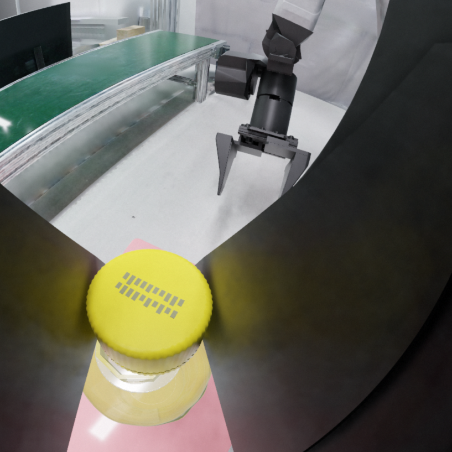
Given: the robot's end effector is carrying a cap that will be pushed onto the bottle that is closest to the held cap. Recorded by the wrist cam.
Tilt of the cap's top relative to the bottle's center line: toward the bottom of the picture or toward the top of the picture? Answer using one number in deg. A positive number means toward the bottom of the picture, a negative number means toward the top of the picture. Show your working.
Bottom at (150, 325)
10 mm back along its center line: (149, 312)
If it were straight, that would be at (149, 315)
The difference has a component of 3.7 px toward the top of the picture
At about 3.44 px/mm, that's 3.7 / 3.44 = 1.1 mm
Its top leans asin(1.1 / 10) = 6° that way, so its bottom points toward the bottom of the picture
=> -6
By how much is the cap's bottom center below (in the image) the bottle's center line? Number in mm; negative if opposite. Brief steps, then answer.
Bottom at (150, 325), bottle at (134, 341)
Gap along the axis ≈ 4.5 mm
Pushed straight on, it lands at (150, 329)
Its miss has a component of 12.4 px toward the top of the picture
Scale that way ≈ 2.98 px/mm
Offset = 12.4 / 2.98 = 4.2 mm
=> -4.2
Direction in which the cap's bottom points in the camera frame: [-0.04, 0.76, 0.65]
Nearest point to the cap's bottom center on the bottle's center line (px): (133, 338)
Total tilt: 6 degrees
